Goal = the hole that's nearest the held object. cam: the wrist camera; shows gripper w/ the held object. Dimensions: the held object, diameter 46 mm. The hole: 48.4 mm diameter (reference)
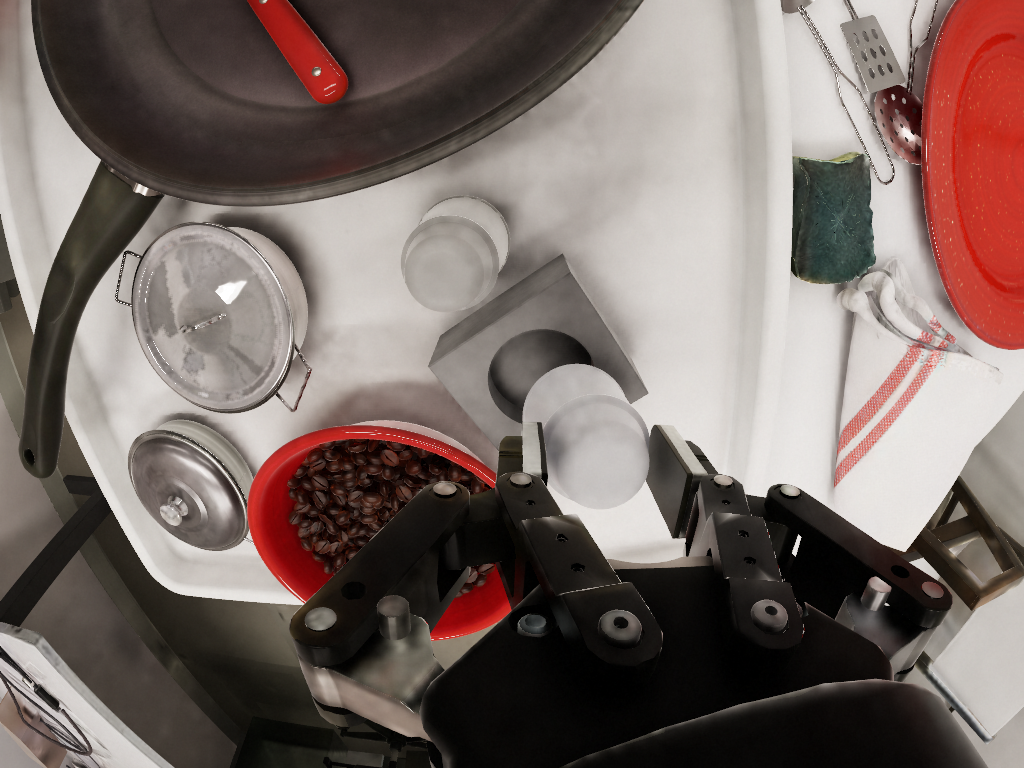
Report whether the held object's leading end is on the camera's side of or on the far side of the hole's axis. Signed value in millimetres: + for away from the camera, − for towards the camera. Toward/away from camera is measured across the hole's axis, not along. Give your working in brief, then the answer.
Leading end at (575,416), hole at (541,380)
Gap along the axis ≈ 13.7 mm
Pushed straight in, it lands at (572,401)
Its miss has a component of 25.6 px away from the camera
Scale that way ≈ 1.98 px/mm
Offset = 25.6 / 1.98 = 12.9 mm
Answer: 12.9
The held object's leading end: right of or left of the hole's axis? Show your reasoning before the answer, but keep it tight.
Leading end at (575,416), hole at (541,380)
Gap along the axis ≈ 13.7 mm
Pushed straight in, it lands at (572,401)
Its miss has a component of 27.1 px right
Scale that way ≈ 2.21 px/mm
Offset = 27.1 / 2.21 = 12.3 mm
Answer: Right
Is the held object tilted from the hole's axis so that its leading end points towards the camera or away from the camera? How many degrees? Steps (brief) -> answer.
Leading end at (575,416)
50 mm back along its center line: (595,450)
If it were straight, that would be at (589,486)
The difference has a component of 31.2 px towards the camera
At about 2.34 px/mm, that's 31.2 / 2.34 = 13.3 mm
Its rear end leans asin(13.3 / 50) = 15° that way, so its leading end points away from the camera
Answer: 15 degrees away
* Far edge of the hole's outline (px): (549,426)
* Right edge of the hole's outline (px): (595,372)
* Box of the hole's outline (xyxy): [487, 329, 595, 427]
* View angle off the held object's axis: 16 degrees
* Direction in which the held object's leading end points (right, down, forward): [-0.01, -0.17, 0.99]
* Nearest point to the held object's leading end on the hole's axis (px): (543,394)
